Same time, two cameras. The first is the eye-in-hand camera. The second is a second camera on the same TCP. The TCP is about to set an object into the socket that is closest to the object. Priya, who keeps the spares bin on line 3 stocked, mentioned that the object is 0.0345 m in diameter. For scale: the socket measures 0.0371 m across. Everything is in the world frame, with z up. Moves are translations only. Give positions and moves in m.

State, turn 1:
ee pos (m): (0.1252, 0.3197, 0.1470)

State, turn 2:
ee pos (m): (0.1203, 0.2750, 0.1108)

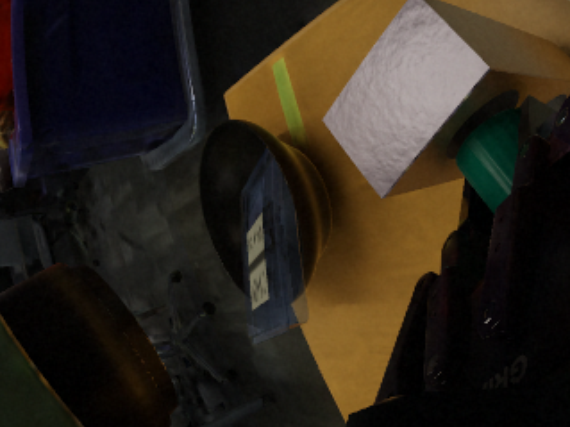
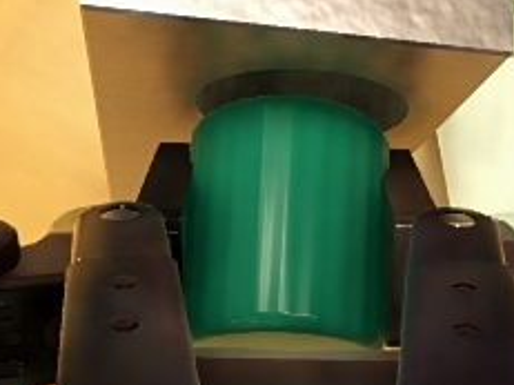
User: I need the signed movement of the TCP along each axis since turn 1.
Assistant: (-0.0049, -0.0447, -0.0362)

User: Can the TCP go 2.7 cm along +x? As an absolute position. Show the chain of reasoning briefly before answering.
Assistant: Now at (0.1203, 0.2750, 0.1108)
Move by (0.0270, 0.0000, 0.0000)
x: 0.1203 + 0.0270 = 0.1473
y: 0.2750 + 0.0000 = 0.2750
z: 0.1108 + 0.0000 = 0.1108
=> (0.1473, 0.2750, 0.1108)
